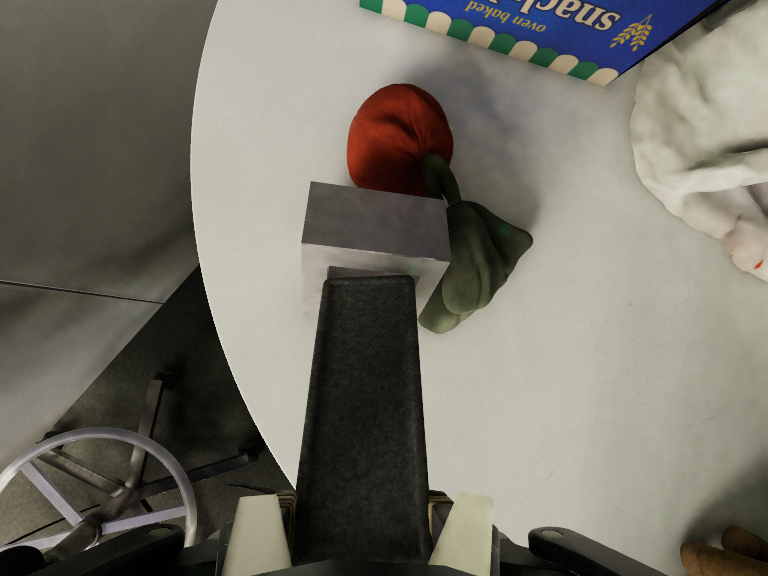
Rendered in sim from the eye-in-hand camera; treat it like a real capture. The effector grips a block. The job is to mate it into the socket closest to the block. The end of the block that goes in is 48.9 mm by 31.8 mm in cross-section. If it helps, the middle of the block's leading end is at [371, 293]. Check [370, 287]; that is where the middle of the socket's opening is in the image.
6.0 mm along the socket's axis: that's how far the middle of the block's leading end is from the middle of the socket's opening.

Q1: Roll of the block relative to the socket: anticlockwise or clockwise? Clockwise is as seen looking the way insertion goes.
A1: anticlockwise

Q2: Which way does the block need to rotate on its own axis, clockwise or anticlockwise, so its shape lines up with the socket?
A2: clockwise

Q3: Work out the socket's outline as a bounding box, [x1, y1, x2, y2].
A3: [324, 265, 421, 305]

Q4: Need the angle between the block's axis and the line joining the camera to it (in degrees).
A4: 51.5 degrees

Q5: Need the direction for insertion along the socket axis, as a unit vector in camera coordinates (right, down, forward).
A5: [0.01, -0.85, 0.52]

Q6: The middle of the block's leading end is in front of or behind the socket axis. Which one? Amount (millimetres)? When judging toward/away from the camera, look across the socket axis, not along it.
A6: in front, 3.3 mm

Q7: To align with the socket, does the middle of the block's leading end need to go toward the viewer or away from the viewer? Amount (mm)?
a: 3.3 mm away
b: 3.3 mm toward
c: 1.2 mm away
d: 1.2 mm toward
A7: a

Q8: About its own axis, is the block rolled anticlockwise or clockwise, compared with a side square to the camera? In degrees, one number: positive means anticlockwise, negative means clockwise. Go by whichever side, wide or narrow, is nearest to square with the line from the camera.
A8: 5.6

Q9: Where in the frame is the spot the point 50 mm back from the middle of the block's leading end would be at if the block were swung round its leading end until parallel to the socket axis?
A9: [368, 380]

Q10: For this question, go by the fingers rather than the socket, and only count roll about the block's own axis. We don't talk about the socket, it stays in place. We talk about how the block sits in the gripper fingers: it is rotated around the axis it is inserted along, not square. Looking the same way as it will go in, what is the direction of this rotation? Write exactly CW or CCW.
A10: CCW

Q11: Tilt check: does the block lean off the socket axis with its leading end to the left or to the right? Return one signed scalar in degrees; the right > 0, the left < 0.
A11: -0.1

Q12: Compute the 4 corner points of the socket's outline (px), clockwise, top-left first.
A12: [327, 265], [421, 275], [406, 305], [324, 297]

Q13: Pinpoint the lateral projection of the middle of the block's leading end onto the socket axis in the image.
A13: [370, 296]

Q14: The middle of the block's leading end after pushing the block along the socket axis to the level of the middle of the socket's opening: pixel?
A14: [371, 284]

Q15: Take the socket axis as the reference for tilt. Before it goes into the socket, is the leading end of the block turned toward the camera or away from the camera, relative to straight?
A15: away

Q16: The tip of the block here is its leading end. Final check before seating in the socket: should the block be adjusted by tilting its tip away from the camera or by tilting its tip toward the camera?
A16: It should be adjusted by tilting its tip 7.9° toward the camera.

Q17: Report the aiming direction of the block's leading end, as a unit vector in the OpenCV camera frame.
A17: [0.00, -0.77, 0.63]
